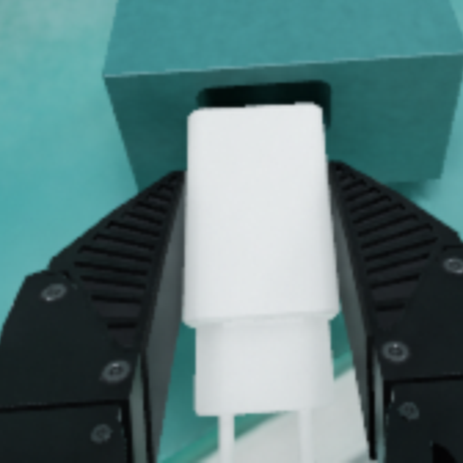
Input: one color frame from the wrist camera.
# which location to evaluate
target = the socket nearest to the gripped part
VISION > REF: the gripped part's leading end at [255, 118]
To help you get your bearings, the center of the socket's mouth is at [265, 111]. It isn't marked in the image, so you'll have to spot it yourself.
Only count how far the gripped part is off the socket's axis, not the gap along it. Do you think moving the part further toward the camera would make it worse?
Yes
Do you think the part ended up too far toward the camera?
Yes
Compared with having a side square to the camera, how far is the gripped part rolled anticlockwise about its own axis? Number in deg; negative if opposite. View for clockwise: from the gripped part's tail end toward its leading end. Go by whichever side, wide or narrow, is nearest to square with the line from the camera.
1
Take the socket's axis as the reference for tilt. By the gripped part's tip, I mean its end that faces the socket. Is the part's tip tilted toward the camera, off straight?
Yes.
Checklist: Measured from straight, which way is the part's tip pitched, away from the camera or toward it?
The tip is pitched 18° toward the camera.
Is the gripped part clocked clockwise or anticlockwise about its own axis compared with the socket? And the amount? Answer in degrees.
clockwise, 1°
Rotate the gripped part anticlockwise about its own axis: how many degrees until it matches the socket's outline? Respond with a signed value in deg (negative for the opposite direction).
1
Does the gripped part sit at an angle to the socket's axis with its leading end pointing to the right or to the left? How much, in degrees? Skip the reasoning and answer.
0°
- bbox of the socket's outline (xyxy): [194, 79, 332, 141]
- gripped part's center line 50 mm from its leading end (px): [262, 311]
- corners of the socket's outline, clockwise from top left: [194, 88], [332, 79], [330, 132], [204, 141]
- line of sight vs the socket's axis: 54°
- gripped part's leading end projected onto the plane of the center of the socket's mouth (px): [255, 106]
